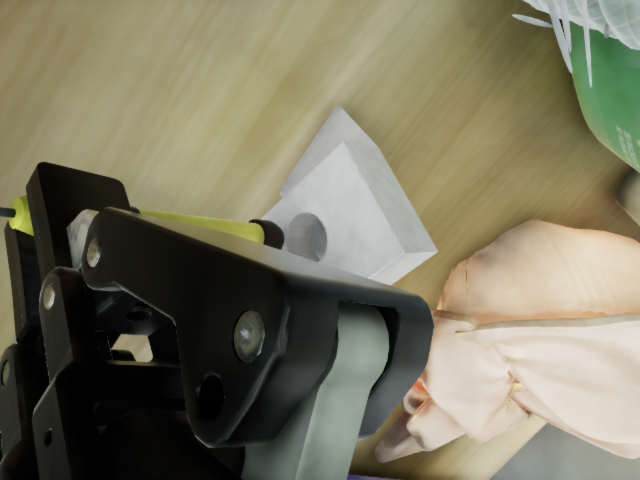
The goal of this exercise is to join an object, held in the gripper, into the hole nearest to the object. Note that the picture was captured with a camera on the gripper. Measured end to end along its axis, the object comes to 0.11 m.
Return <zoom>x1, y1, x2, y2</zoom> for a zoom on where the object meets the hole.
<zoom>190, 150, 350, 310</zoom>
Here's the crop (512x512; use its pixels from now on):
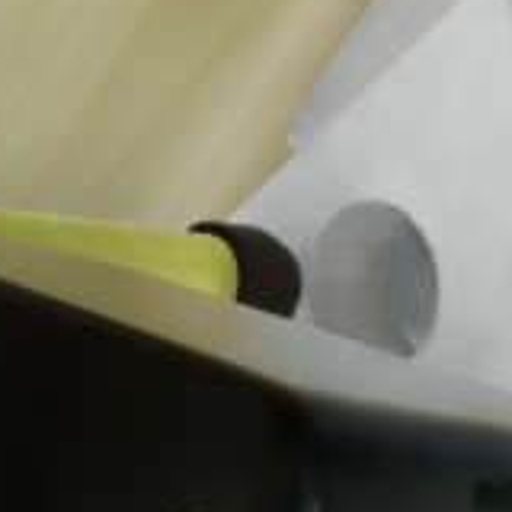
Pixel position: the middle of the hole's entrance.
(371, 286)
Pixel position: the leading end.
(265, 285)
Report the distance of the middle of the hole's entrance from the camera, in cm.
21.0 cm
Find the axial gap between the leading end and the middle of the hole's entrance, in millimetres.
5.8
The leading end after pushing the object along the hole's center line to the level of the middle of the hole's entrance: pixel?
(303, 285)
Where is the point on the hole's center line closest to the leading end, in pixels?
(334, 287)
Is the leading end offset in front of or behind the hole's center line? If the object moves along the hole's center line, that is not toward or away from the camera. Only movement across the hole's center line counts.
Behind
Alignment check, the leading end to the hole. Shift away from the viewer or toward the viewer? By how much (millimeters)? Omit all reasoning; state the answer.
9.7 mm toward
